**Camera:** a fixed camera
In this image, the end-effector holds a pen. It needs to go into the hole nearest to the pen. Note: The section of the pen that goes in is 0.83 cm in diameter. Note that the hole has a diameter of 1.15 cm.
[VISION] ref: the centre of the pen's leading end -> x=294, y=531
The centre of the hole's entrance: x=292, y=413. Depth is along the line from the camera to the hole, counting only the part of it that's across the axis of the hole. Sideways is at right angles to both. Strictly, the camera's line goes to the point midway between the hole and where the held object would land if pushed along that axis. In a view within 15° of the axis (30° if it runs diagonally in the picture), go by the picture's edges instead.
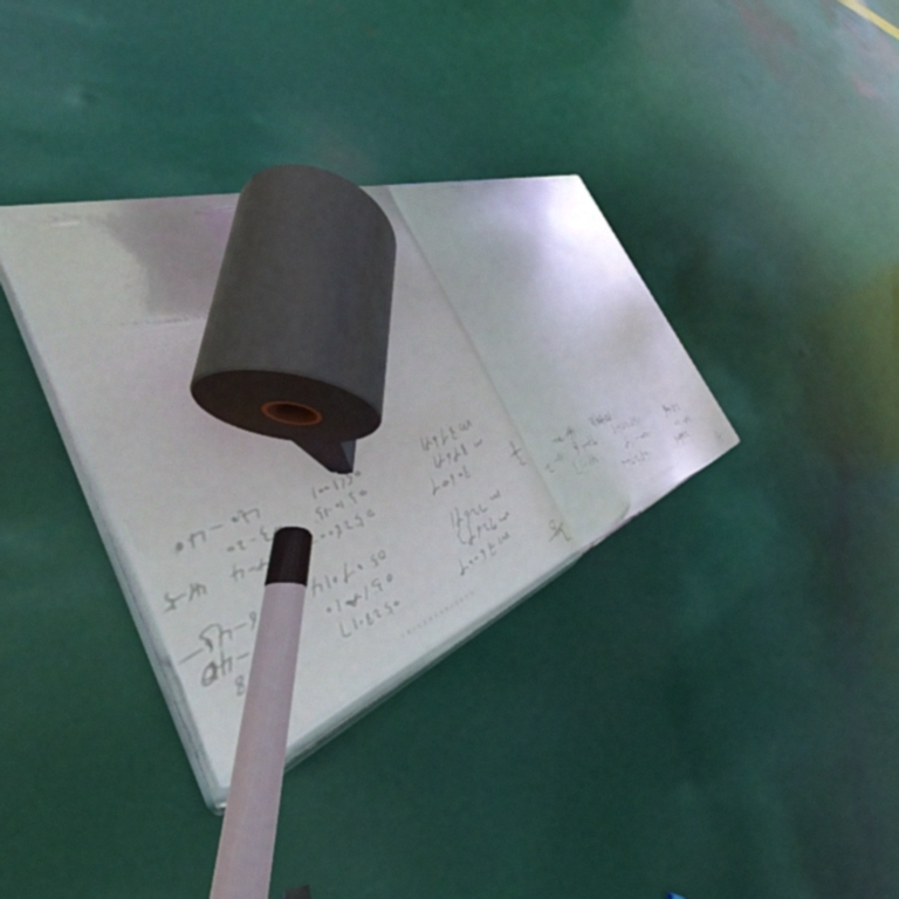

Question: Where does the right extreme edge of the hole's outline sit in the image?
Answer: x=317, y=418
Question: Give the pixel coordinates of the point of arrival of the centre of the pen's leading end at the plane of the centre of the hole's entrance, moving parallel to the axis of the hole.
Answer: x=311, y=416
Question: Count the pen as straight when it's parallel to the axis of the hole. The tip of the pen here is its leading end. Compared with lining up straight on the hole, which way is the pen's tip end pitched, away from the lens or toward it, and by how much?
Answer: Away from the lens, 12.8°
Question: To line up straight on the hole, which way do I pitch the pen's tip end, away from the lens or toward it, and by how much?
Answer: Toward the lens, 12.8°
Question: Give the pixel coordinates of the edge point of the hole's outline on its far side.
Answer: x=291, y=422
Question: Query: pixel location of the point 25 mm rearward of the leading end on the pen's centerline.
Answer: x=275, y=657
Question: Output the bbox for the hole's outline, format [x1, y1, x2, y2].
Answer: [266, 403, 317, 423]
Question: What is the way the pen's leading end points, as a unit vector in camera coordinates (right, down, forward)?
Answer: [-0.05, -0.86, 0.51]
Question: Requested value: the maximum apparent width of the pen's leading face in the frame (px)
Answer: 39
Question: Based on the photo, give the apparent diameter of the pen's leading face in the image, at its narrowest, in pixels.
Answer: 12
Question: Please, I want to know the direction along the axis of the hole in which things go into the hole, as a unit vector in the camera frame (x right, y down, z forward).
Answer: [0.02, -0.95, 0.32]
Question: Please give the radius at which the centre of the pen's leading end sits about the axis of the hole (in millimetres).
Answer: 4.4
